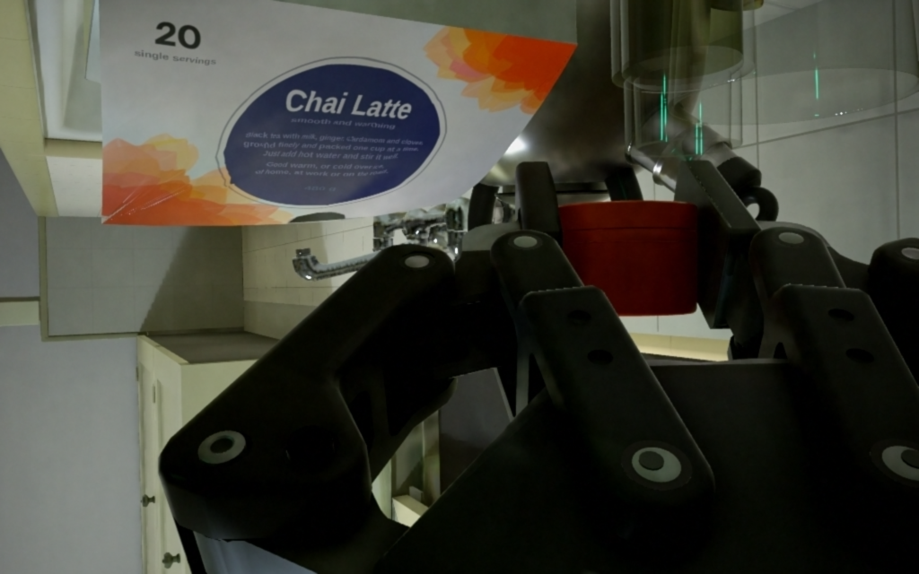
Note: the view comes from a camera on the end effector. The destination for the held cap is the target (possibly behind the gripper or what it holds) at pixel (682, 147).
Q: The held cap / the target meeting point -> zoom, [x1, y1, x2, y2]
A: [350, 20, 790, 460]
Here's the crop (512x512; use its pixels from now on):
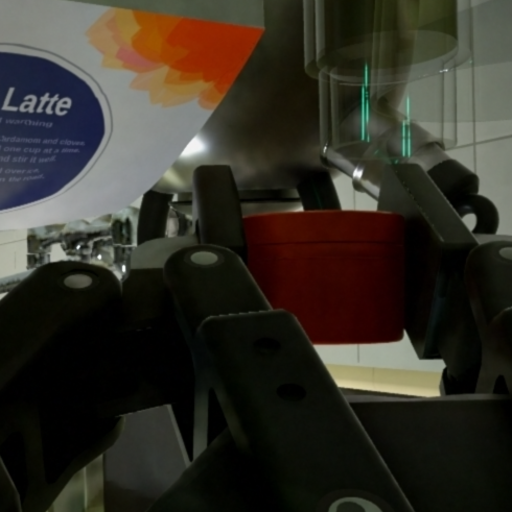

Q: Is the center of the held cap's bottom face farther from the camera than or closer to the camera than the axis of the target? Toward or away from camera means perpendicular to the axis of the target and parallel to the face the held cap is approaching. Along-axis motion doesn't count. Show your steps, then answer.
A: Leading end at (314, 219), target at (387, 149)
Gap along the axis ≈ 14.9 mm
Pushed straight on, it lands at (312, 138)
Its miss has a component of 15.7 px closer to the camera
Scale that way ≈ 0.91 px/mm
Offset = 15.7 / 0.91 = 17.3 mm
=> closer

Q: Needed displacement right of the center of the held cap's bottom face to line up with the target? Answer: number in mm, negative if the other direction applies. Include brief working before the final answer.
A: Leading end at (314, 219), target at (387, 149)
Gap along the axis ≈ 14.9 mm
Pushed straight on, it lands at (312, 138)
Its miss has a component of 74.1 px left
Scale that way ≈ 5.41 px/mm
Offset = 74.1 / 5.41 = 13.7 mm
=> 13.7

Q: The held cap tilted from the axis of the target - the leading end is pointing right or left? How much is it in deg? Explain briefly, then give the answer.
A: Leading end at (314, 219)
20 mm back along its center line: (315, 327)
If it were straight, that would be at (316, 327)
The difference has a component of 0.8 px left
At about 5.55 px/mm, that's 0.8 / 5.55 = 0.1 mm
Its rear end leans asin(0.1 / 20) = 0° that way
=> 0 degrees

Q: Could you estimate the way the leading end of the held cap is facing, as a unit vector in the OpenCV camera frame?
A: [-0.01, -1.00, -0.01]

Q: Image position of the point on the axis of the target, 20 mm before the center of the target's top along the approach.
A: (388, 249)

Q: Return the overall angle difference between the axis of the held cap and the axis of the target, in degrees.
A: 0 degrees
